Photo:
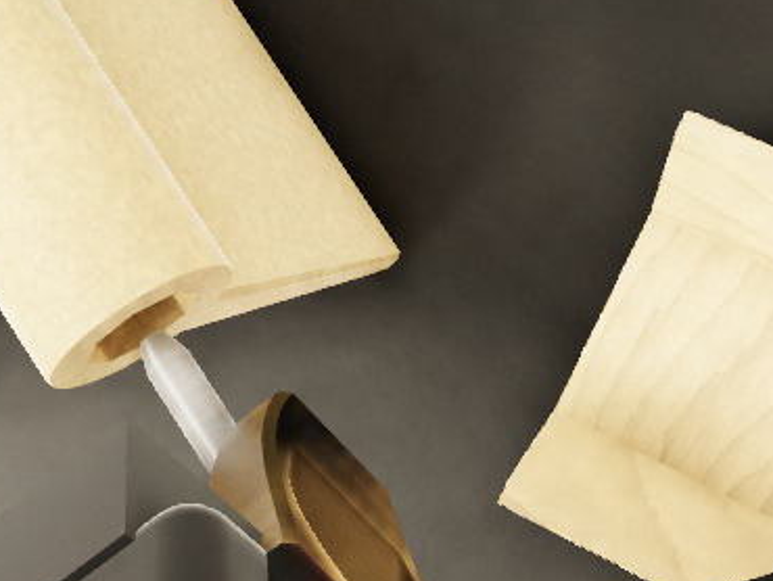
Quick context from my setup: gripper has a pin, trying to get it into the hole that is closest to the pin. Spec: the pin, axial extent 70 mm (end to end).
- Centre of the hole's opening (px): (142, 328)
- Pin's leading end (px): (151, 337)
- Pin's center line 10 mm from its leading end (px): (194, 404)
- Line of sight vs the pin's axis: 76°
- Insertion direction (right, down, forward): [-0.54, -0.84, 0.09]
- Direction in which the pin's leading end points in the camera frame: [-0.54, -0.84, 0.11]
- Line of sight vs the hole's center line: 76°
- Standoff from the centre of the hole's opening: 2.3 mm
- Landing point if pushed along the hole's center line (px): (141, 321)
